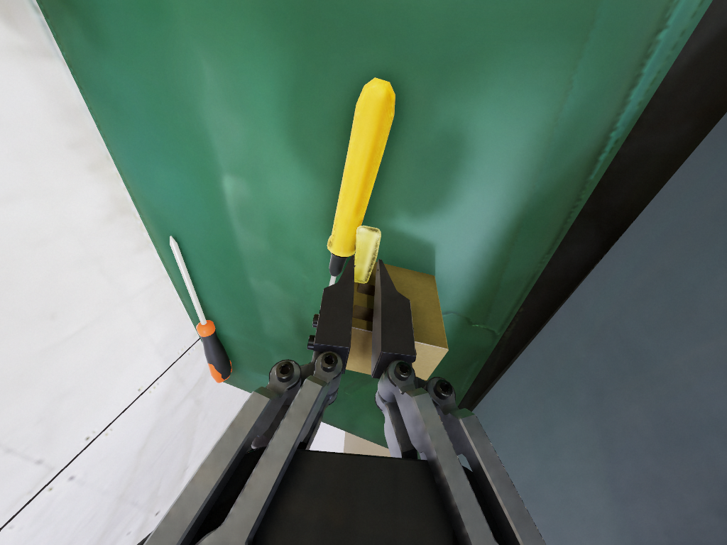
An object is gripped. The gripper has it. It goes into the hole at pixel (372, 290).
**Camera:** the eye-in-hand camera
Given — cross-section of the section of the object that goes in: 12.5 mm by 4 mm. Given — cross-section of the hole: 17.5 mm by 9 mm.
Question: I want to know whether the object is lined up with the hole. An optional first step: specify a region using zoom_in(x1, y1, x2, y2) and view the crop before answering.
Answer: zoom_in(290, 230, 400, 340)
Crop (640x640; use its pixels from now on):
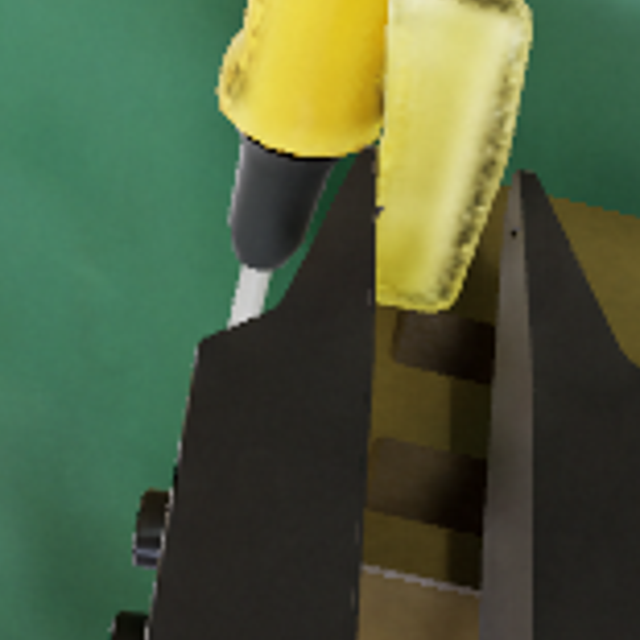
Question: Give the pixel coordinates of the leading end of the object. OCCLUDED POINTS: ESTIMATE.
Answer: (397, 297)
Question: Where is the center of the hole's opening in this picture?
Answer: (480, 351)
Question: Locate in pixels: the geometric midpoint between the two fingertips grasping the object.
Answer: (445, 180)
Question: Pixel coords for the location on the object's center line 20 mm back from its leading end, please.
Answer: (439, 135)
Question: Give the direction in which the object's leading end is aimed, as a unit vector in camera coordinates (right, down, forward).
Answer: [-0.21, 0.76, 0.61]
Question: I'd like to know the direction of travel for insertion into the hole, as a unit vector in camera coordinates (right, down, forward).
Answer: [-0.21, 0.76, 0.61]
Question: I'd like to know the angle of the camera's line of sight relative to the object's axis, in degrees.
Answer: 50 degrees
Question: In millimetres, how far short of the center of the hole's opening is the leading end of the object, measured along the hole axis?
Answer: 0.9 mm
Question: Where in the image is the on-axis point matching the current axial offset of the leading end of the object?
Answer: (482, 345)
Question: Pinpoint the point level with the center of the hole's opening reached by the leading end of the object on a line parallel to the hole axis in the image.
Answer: (395, 304)
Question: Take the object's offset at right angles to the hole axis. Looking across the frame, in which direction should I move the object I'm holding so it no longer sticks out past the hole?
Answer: To the right.
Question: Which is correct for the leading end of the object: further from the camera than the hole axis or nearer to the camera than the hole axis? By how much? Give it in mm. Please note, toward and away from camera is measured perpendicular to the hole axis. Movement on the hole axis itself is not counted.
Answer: Further, 3.4 mm
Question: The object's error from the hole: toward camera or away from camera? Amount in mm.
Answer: Away from camera, 3.4 mm.
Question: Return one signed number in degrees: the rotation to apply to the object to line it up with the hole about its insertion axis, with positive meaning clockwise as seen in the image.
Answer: 8
